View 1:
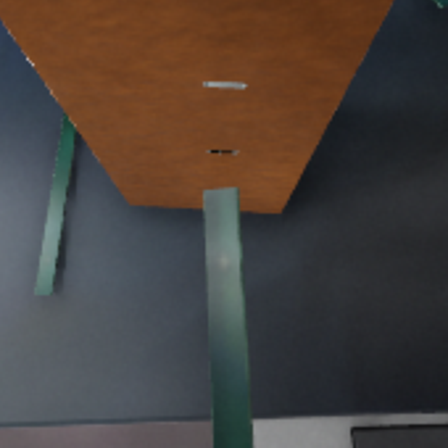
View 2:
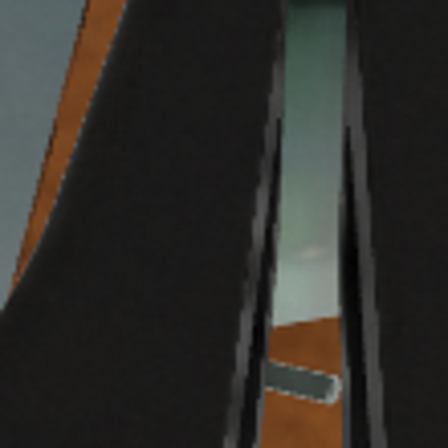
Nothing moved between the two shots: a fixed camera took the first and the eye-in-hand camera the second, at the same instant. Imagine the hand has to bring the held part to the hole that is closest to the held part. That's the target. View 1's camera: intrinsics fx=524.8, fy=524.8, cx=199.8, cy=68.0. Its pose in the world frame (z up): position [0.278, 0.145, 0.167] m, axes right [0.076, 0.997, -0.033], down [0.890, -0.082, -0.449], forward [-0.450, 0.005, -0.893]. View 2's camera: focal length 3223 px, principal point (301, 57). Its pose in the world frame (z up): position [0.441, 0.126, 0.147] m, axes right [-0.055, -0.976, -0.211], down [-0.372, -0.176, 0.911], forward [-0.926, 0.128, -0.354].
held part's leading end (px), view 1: (220, 189)
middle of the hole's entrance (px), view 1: (225, 85)
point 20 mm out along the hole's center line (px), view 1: (218, 217)
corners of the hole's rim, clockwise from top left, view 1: (206, 81), (244, 83), (243, 88), (206, 86)
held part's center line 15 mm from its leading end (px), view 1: (226, 306)
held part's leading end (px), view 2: (308, 312)
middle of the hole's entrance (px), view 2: (289, 380)
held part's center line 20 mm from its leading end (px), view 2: (315, 161)
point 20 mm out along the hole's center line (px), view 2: (316, 293)
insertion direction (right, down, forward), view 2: [-0.08, 0.34, 0.94]
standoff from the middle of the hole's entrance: 16 mm
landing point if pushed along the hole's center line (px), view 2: (287, 381)
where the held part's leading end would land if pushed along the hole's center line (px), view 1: (225, 84)
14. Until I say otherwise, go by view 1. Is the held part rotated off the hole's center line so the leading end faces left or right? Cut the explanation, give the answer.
left
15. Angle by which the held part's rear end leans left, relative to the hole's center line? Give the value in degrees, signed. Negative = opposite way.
-5.5
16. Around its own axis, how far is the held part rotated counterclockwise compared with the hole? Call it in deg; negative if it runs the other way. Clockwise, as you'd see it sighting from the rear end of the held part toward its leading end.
22.7
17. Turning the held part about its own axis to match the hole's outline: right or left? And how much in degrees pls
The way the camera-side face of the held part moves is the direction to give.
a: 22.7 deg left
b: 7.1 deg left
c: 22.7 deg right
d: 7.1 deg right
c
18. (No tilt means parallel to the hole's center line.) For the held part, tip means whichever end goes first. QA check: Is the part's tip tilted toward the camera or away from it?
The tip is tilted 7.0° toward the camera.
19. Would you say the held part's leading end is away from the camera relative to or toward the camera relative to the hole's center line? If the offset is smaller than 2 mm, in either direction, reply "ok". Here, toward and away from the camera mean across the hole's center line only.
ok
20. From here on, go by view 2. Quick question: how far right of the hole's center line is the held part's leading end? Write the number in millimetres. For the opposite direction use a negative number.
0
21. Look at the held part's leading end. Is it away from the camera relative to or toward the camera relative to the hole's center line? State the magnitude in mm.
0 mm
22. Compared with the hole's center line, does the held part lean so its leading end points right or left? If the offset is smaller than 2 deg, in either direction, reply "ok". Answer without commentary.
right
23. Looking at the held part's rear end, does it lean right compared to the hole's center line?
no
